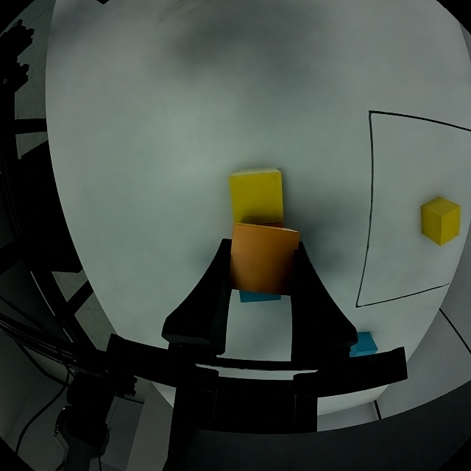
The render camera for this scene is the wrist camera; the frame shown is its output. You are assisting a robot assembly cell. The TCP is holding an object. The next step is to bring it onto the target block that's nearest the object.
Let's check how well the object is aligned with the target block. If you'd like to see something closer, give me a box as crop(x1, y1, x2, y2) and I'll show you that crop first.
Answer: crop(190, 170, 310, 290)
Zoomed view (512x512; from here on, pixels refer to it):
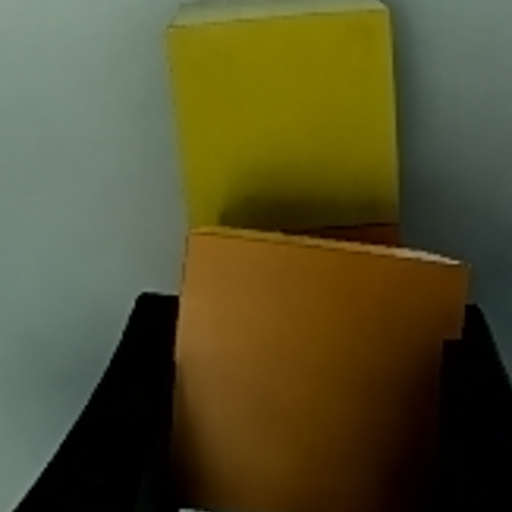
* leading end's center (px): (302, 346)
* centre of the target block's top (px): (301, 327)
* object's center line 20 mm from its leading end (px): (307, 365)
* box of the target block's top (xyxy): [187, 222, 403, 422]
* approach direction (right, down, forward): [0.05, -0.40, 0.91]
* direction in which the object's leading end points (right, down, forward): [0.08, -0.08, 0.99]
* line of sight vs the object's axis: 9 degrees
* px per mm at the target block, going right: 5.1

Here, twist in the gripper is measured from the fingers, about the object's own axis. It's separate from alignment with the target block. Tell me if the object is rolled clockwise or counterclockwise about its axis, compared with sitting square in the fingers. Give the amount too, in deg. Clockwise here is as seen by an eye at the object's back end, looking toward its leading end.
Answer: 5 degrees clockwise

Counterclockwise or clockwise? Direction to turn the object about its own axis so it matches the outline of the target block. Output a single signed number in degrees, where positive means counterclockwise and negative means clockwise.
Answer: +12

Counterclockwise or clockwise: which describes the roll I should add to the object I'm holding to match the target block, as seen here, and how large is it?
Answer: Counterclockwise, 12°.

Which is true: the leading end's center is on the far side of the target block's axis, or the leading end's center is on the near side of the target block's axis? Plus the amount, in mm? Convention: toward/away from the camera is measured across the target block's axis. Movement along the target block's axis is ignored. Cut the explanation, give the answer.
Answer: 3 mm to the near side

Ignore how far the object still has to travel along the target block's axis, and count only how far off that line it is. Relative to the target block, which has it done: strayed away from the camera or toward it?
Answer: toward

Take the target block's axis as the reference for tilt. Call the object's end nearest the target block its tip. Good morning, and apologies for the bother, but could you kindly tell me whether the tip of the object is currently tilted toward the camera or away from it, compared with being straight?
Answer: Away

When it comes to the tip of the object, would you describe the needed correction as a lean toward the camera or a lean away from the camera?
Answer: Toward
